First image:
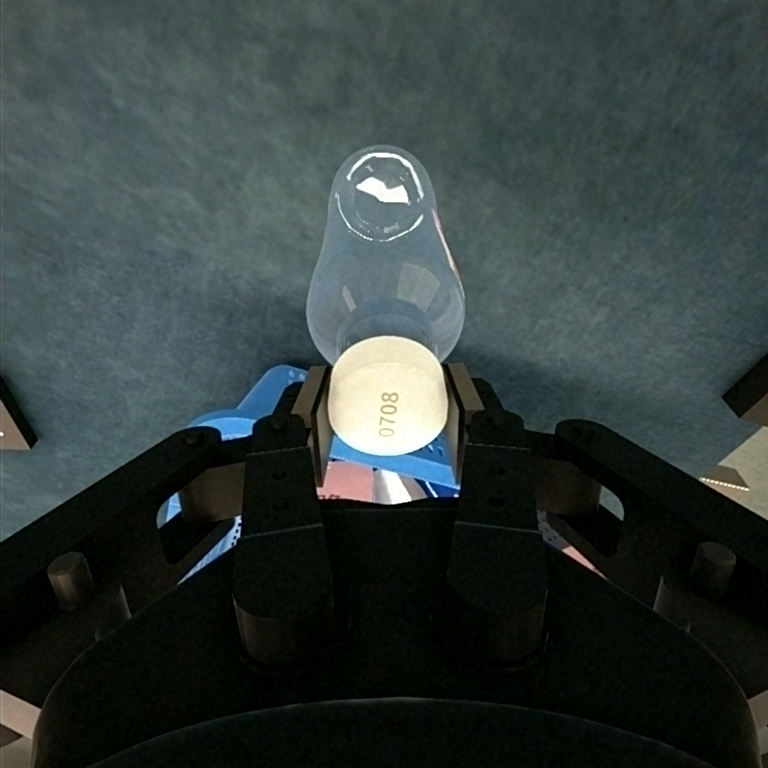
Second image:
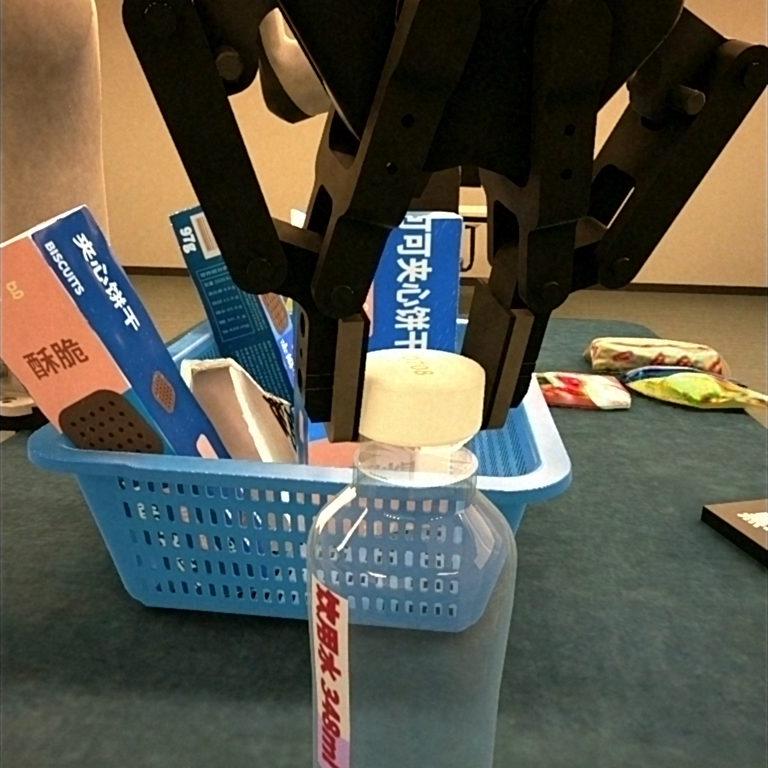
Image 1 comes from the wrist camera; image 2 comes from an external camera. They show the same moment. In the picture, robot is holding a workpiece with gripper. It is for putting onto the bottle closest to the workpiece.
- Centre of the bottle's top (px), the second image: (416, 431)
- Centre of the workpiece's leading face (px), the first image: (387, 381)
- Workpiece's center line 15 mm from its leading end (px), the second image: (416, 370)
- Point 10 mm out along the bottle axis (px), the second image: (418, 396)
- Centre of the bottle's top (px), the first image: (387, 372)

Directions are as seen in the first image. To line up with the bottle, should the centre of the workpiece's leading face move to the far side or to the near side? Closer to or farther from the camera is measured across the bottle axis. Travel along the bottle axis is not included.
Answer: Near side

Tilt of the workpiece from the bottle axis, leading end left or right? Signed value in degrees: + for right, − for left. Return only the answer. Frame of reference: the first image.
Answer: 0

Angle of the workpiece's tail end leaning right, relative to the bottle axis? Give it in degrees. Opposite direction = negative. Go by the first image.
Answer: 0
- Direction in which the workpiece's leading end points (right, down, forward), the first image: [-0.01, -0.62, 0.78]
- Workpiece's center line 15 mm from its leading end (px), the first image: (388, 412)
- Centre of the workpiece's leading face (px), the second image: (414, 423)
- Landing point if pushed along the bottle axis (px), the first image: (387, 377)
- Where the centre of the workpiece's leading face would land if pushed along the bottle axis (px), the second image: (414, 428)

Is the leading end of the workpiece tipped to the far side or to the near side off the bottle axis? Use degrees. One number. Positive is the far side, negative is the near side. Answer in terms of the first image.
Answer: 0
